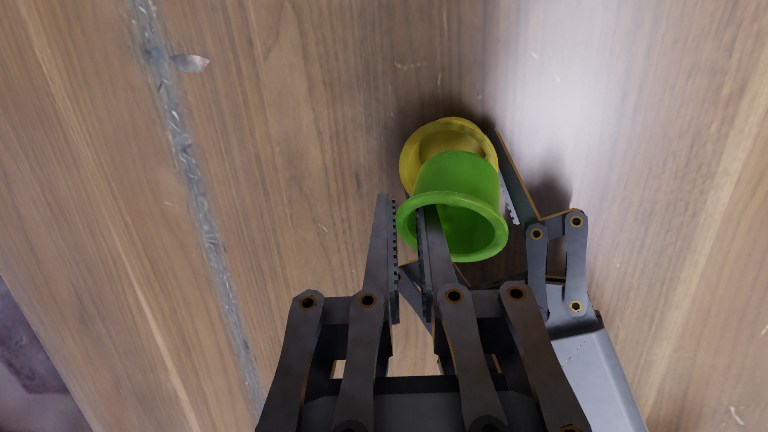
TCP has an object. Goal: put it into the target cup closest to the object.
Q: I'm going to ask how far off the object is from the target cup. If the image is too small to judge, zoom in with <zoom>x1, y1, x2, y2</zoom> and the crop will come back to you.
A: <zoom>380, 70, 570, 260</zoom>
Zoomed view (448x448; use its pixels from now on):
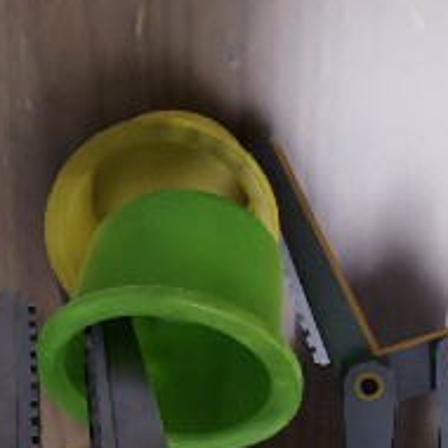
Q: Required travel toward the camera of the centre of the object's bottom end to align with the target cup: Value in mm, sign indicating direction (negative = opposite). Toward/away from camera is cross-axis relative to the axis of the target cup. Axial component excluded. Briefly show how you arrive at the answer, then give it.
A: Leading end at (186, 251), target cup at (157, 236)
Gap along the axis ≈ 23.5 mm
Pushed straight in, it lands at (193, 213)
Its miss has a component of 28.8 px toward the camera
Scale that way ≈ 4.06 px/mm
Offset = 28.8 / 4.06 = 7.1 mm
Answer: -7.1
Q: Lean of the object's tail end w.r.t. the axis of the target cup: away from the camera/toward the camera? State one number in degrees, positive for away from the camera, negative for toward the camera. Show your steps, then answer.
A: Leading end at (186, 251)
30 mm back along its center line: (166, 366)
If it were straight, that would be at (176, 312)
The difference has a component of 61.9 px away from the camera
At about 4.75 px/mm, that's 61.9 / 4.75 = 13.0 mm
Its tail end leans asin(13.0 / 30) = 26° that way, so its leading end points toward the camera
Answer: 26
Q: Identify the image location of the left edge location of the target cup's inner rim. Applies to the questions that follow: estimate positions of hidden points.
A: (63, 217)
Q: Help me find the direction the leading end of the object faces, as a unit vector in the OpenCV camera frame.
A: [0.24, -0.79, 0.57]
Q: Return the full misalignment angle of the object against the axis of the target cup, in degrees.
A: 26
